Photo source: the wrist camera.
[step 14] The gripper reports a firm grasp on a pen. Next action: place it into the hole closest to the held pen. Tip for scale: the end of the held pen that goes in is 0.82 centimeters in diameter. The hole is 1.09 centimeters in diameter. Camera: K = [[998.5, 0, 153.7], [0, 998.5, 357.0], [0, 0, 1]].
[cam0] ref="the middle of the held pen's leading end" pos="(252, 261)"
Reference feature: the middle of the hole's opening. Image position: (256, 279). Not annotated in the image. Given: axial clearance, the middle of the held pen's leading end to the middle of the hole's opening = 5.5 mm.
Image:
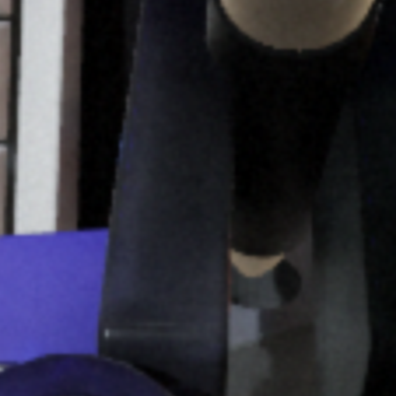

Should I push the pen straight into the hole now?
No. Tilt the pen's rear end 33° away from the camera, pivoting on its leading end. Shift the pen 0.0035 m away from the camera. Then guide it straight in.
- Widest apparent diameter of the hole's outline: 90 px
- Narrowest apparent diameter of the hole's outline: 57 px
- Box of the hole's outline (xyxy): [211, 251, 301, 309]
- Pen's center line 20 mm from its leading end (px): (262, 196)
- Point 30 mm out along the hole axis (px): (281, 49)
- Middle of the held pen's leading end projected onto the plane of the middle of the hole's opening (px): (248, 297)
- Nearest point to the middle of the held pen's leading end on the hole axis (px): (260, 243)
